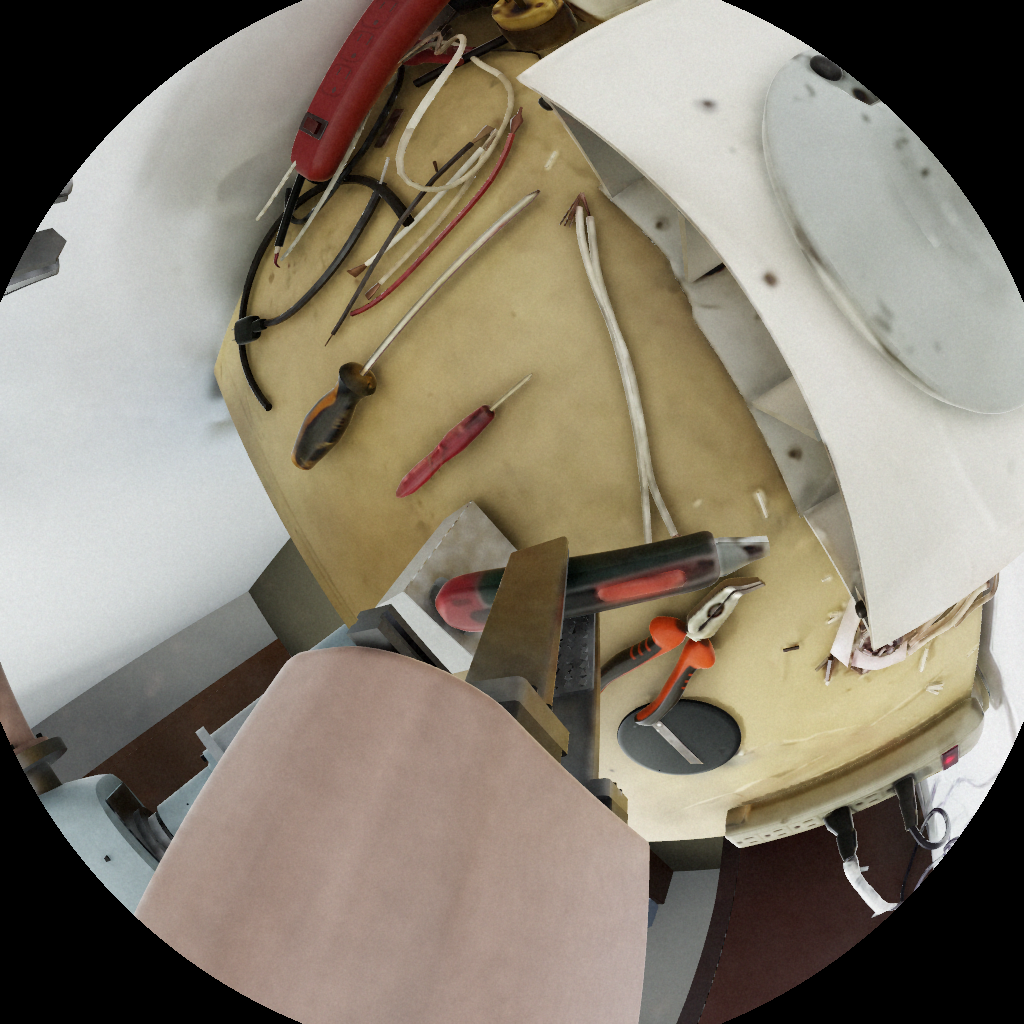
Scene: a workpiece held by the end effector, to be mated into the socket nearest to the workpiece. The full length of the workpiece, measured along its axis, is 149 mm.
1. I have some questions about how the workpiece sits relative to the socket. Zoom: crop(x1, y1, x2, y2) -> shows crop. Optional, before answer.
crop(330, 440, 680, 790)
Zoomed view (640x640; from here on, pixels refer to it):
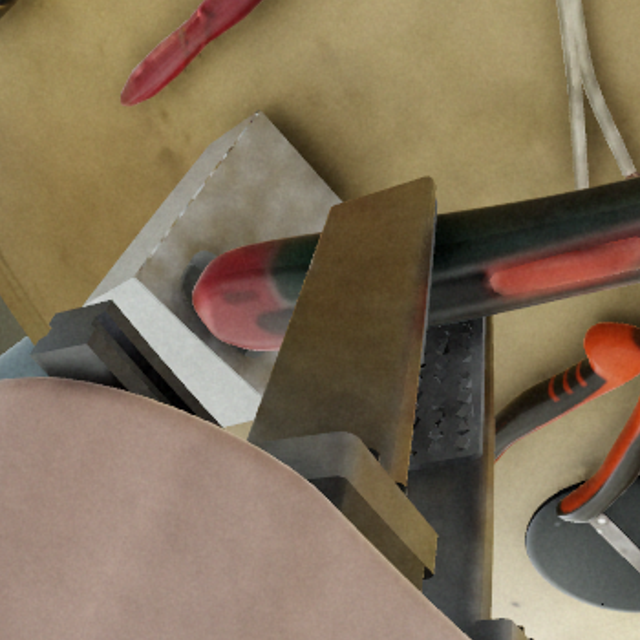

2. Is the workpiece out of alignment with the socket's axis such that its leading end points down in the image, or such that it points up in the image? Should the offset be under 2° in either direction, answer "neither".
up

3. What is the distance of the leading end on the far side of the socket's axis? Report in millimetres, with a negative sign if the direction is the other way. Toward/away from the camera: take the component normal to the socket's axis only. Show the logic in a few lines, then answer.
Leading end at (214, 305), socket at (229, 304)
Gap along the axis ≈ 2.6 mm
Pushed straight in, it lands at (209, 307)
Its miss has a component of 20.1 px closer to the camera
Scale that way ≈ 2.59 px/mm
Offset = 20.1 / 2.59 = 7.8 mm
Final answer: -7.8

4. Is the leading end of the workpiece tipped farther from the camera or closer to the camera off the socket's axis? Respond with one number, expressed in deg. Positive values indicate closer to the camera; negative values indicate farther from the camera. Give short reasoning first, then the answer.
If it were straight, the workpiece would be seen about 42° from end-on
It's seen about 50° from end-on
Its tail end leans 50 - 42 = 8° farther from the camera, so its leading end points closer to the camera
Final answer: 8

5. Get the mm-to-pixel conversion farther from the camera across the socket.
2.5

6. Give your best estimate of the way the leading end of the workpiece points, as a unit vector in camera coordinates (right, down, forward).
[-0.86, 0.25, 0.45]

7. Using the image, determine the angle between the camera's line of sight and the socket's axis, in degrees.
43°
